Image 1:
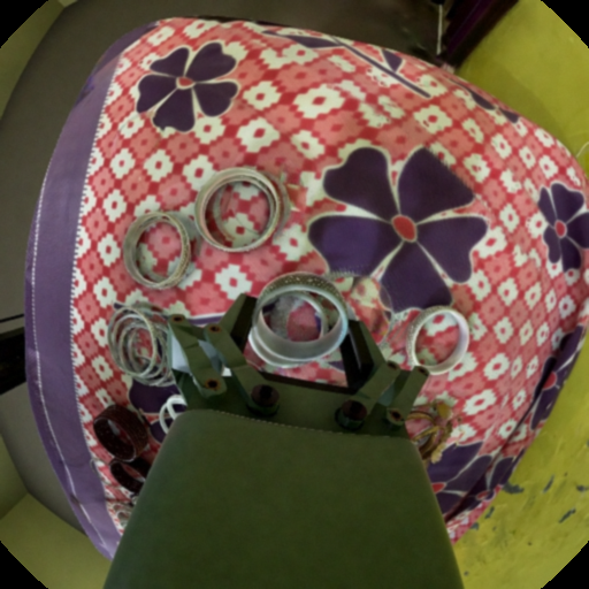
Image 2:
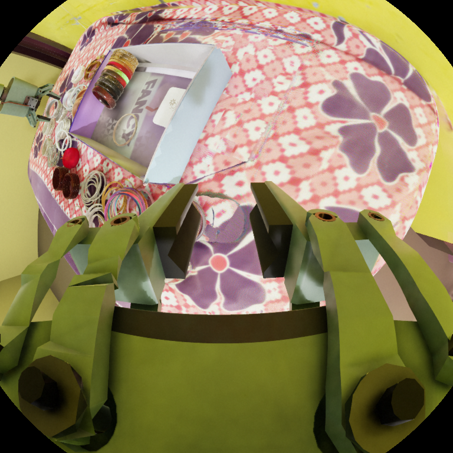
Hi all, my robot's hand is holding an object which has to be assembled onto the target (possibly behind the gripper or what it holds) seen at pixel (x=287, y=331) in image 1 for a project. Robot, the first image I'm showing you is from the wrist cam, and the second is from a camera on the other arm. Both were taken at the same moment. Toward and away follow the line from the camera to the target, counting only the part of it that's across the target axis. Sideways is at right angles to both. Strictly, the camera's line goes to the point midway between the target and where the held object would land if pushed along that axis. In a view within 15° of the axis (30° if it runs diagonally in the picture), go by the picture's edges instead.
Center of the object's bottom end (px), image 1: [300, 311]
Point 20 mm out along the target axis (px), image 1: [285, 338]
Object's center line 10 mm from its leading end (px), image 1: [300, 319]
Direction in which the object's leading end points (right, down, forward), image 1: [0.05, -0.51, 0.86]
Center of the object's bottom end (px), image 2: [55, 109]
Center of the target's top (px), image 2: [59, 112]
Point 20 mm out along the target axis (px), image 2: [54, 111]
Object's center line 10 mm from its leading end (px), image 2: [53, 108]

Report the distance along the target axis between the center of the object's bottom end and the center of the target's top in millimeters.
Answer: Unclear at this size: about 0 to 22 mm. A closer look would settle it.
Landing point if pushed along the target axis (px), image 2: [58, 110]
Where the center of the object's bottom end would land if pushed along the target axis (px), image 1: [300, 308]

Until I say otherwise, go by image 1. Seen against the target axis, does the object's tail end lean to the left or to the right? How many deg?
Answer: 2° left

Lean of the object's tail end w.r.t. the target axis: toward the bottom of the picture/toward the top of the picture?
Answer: Down

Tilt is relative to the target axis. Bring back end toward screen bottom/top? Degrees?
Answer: Toward screen top, 23°

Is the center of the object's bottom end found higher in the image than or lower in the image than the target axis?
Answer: Higher

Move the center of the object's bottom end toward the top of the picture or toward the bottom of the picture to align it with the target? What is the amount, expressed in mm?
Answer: 18.6 mm down
